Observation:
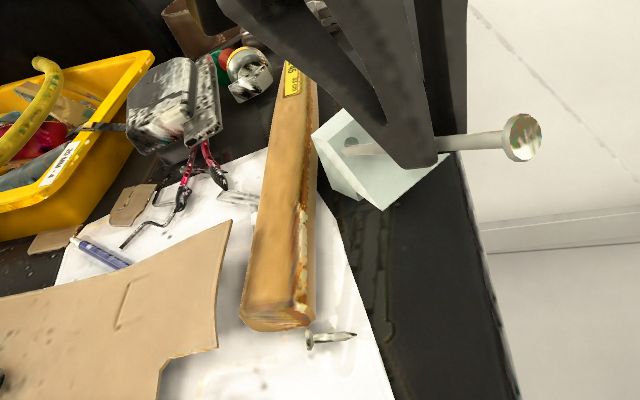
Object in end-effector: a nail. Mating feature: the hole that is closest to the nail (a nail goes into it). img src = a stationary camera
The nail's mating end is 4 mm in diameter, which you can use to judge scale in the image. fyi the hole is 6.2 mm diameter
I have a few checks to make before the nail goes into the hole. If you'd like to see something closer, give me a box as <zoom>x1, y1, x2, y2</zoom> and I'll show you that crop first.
<zoom>300, 100, 400, 200</zoom>
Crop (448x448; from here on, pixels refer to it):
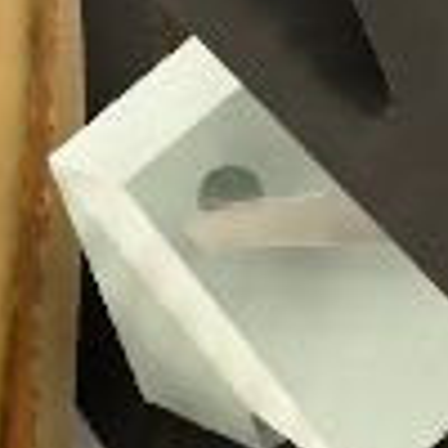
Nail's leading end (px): (188, 228)
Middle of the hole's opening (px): (230, 198)
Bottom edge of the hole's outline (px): (229, 232)
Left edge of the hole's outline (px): (197, 198)
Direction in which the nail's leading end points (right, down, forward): [-0.37, -0.08, 0.92]
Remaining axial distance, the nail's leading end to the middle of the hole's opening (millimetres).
Hard to tell when looking along the axis: roughly 0 to 12 mm. A look from the side would help.
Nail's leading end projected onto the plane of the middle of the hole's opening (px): (187, 228)
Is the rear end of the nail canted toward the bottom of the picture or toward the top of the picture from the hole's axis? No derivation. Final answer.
Up
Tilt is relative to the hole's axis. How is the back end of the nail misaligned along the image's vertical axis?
Tilted up
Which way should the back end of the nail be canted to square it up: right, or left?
It should be canted left.
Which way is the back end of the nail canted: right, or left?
It's canted right.
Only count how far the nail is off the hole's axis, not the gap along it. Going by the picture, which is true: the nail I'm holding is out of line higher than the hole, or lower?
lower
